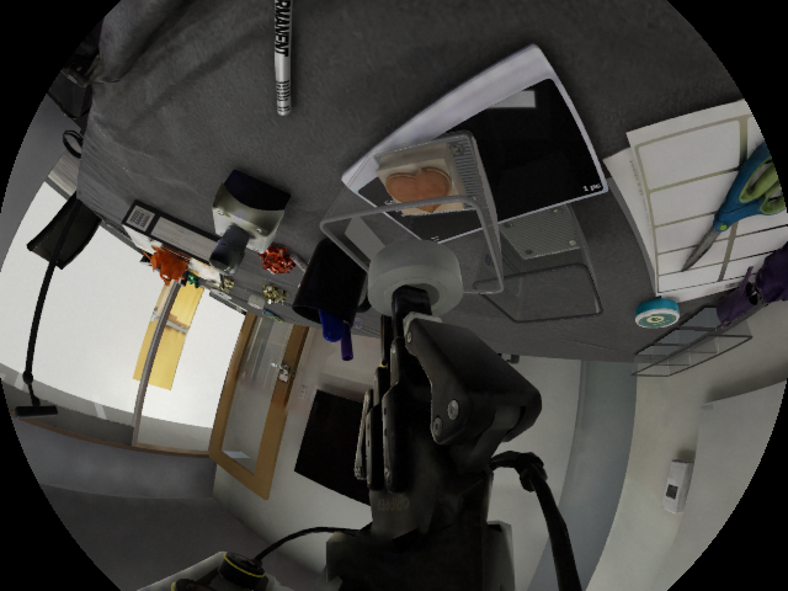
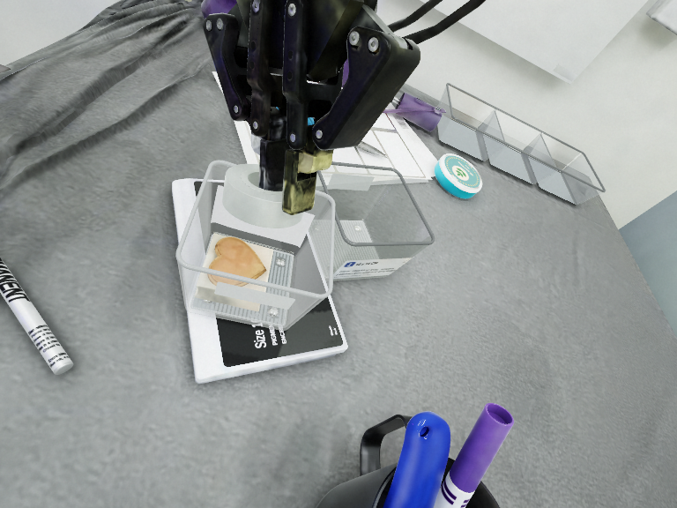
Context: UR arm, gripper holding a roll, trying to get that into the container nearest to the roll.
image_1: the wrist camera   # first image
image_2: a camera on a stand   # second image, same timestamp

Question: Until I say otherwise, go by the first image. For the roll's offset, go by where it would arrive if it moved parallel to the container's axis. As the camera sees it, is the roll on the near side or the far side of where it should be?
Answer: the near side
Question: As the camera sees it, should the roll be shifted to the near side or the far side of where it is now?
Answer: the far side
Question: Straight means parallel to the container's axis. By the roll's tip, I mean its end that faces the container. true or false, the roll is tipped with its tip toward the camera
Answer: false
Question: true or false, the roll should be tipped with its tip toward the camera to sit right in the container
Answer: true
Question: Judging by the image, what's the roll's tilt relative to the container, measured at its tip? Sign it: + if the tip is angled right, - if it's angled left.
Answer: -13°
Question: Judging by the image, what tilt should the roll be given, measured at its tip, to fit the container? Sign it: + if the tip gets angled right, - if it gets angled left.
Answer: 13°
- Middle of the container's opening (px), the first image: [418, 260]
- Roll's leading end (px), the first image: [414, 271]
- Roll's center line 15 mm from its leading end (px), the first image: [415, 291]
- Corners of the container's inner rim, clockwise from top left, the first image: [317, 225], [472, 201], [502, 293], [389, 291]
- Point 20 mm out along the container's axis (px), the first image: [411, 288]
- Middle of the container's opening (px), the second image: [268, 223]
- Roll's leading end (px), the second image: [263, 206]
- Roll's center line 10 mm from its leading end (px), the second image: [266, 193]
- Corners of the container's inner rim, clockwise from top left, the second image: [214, 158], [333, 197], [329, 296], [176, 260]
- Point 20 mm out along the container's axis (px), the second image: [275, 204]
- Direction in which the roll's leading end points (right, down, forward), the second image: [-0.28, 0.80, 0.52]
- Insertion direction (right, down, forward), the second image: [-0.38, 0.57, 0.73]
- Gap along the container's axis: 11.8 mm
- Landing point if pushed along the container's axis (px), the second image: [259, 218]
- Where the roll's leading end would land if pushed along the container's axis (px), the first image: [417, 254]
